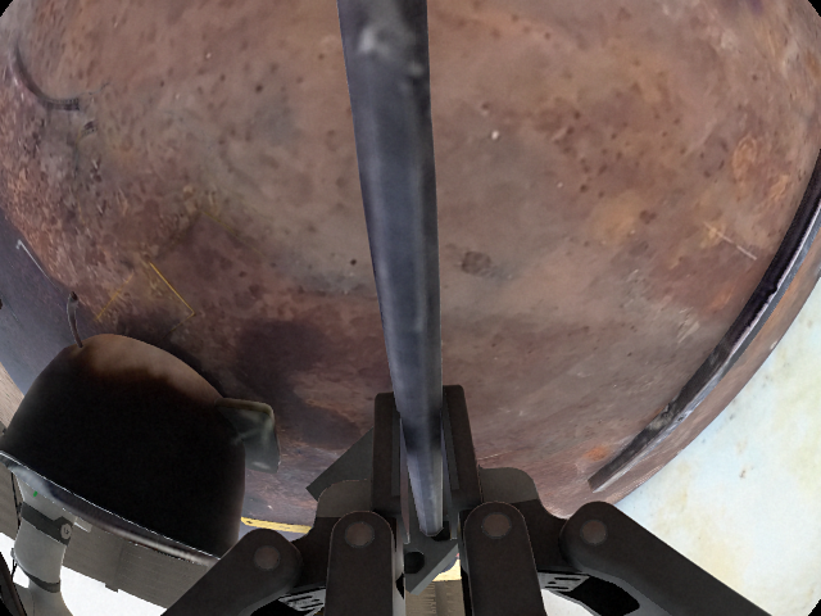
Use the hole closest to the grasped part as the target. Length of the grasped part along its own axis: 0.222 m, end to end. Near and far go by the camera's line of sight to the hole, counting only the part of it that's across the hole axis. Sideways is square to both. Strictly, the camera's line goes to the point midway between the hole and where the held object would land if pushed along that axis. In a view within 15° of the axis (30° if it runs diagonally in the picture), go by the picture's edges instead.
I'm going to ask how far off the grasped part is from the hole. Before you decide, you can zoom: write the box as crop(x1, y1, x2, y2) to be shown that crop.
crop(390, 460, 520, 590)
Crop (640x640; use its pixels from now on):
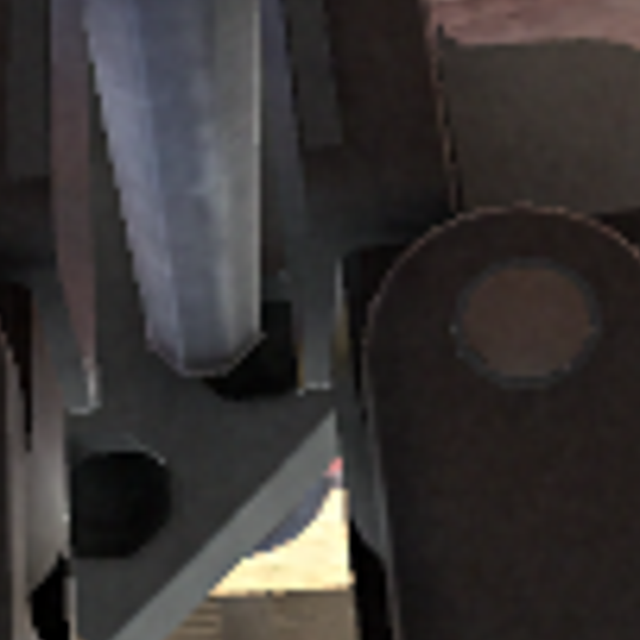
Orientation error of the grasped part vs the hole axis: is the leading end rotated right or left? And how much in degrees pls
Left, 7°
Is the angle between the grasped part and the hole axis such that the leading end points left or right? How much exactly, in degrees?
Left, 7°
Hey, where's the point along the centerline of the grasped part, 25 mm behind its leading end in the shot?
(196, 265)
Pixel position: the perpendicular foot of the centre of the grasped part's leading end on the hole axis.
(248, 331)
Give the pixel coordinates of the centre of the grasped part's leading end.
(202, 327)
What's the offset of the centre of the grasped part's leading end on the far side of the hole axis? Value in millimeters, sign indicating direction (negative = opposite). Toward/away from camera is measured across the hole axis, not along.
3.2
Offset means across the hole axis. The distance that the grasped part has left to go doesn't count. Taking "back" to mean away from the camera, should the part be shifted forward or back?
forward
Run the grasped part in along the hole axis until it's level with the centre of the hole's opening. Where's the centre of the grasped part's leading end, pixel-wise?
(207, 333)
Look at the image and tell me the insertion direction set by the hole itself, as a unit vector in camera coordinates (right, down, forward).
[0.21, 0.76, 0.61]
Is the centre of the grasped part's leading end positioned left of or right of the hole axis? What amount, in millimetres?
Left, 4.0 mm
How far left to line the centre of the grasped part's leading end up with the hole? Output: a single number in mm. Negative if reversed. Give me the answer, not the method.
-4.0
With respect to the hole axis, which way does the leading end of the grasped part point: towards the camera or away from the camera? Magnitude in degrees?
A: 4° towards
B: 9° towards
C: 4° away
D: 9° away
C
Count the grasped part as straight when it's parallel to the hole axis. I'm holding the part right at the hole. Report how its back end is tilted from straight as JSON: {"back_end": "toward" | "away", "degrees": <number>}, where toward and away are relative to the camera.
{"back_end": "toward", "degrees": 4}
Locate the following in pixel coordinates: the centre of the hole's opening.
(252, 337)
